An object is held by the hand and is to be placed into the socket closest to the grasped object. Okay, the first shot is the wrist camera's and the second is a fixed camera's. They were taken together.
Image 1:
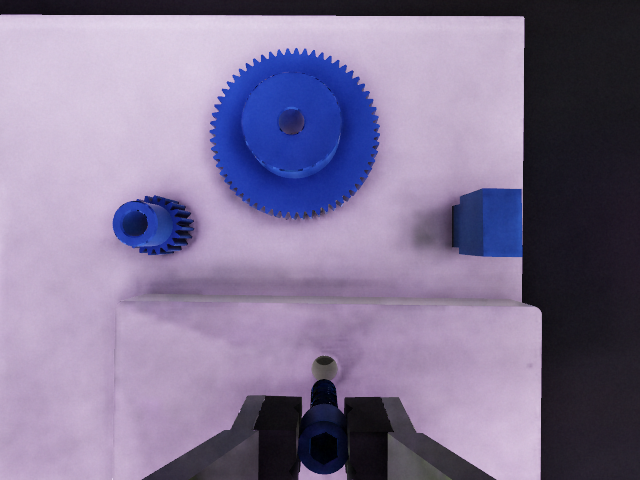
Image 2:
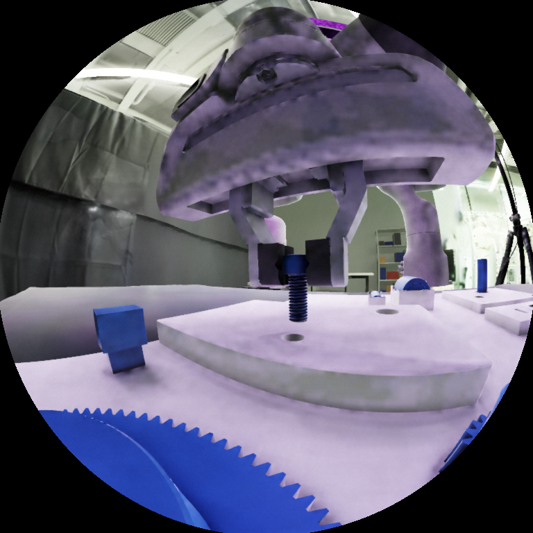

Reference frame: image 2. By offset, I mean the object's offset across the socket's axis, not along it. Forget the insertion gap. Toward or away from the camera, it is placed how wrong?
Too far away from the camera

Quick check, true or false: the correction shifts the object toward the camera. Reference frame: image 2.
True

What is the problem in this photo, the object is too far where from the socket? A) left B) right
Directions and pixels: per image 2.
B

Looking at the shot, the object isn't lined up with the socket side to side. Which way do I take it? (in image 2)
Left
